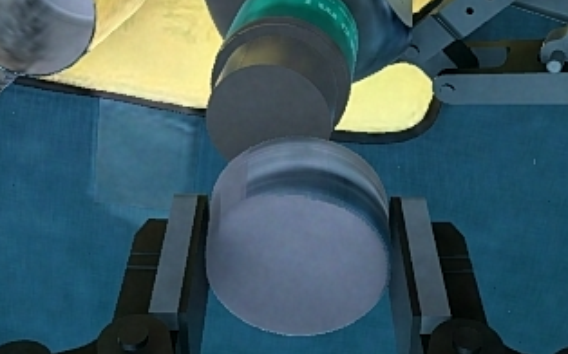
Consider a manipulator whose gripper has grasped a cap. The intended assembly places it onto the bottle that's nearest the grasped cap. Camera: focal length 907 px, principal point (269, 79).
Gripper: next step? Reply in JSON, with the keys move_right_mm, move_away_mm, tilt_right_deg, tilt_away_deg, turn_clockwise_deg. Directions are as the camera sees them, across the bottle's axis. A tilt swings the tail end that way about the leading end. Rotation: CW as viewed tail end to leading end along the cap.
{"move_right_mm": -12.6, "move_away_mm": -4.2, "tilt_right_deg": -8, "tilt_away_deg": -2, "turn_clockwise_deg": 0}
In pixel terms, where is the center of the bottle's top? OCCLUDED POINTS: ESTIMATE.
(267, 122)
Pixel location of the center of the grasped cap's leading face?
(298, 209)
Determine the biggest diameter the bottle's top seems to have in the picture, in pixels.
127 px
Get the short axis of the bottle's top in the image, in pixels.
111 px
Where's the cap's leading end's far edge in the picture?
(277, 274)
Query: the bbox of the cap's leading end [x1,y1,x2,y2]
[210, 134, 387, 276]
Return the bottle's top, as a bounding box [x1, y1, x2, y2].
[205, 64, 331, 177]
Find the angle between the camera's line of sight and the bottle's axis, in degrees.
29.0 degrees
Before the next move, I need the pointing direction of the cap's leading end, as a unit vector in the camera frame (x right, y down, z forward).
[0.03, -0.49, 0.87]
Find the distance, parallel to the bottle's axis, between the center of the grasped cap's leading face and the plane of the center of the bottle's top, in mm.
26.6 mm
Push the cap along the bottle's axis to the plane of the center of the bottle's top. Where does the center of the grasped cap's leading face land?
(312, 151)
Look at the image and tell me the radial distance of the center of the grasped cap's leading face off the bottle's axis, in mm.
13.2 mm
